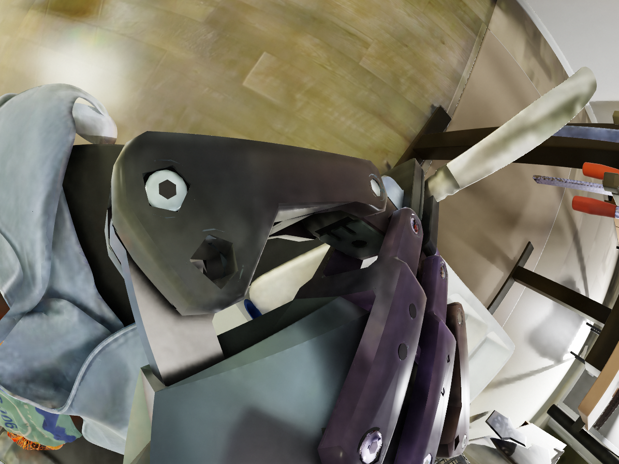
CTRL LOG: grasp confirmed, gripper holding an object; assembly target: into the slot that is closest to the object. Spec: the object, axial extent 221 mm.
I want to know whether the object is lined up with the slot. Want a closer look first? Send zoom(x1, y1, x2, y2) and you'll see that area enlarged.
zoom(180, 240, 330, 390)
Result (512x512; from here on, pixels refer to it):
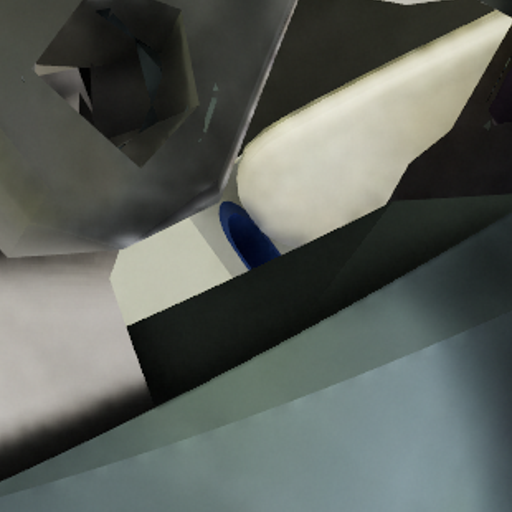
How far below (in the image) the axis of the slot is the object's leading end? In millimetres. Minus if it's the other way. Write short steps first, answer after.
Leading end at (251, 215), slot at (270, 270)
Gap along the axis ≈ 2.5 mm
Pushed straight in, it lands at (243, 220)
Its miss has a component of 57.0 px up in the image
Scale that way ≈ 6.11 px/mm
Offset = 57.0 / 6.11 = 9.3 mm
=> -9.3
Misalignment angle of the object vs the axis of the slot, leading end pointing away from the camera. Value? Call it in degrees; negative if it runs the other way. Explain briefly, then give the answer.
Leading end at (251, 215)
30 mm back along its center line: (389, 135)
If it were straight, that would be at (377, 143)
The difference has a component of 15.0 px away from the camera
At about 4.21 px/mm, that's 15.0 / 4.21 = 3.6 mm
Its rear end leans asin(3.6 / 30) = 7° that way, so its leading end points toward the camera
=> -7
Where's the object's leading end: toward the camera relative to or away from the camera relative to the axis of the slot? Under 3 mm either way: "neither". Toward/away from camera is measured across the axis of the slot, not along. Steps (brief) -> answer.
Leading end at (251, 215), slot at (270, 270)
Gap along the axis ≈ 2.5 mm
Pushed straight in, it lands at (243, 220)
Its miss has a component of 0.4 px toward the camera
Scale that way ≈ 4.43 px/mm
Offset = 0.4 / 4.43 = 0.1 mm
=> neither
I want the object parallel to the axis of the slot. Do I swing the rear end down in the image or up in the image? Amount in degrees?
Down, 1°
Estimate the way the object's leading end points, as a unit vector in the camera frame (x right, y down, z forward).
[-0.77, 0.52, 0.37]
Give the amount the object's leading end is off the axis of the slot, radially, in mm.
9.3 mm
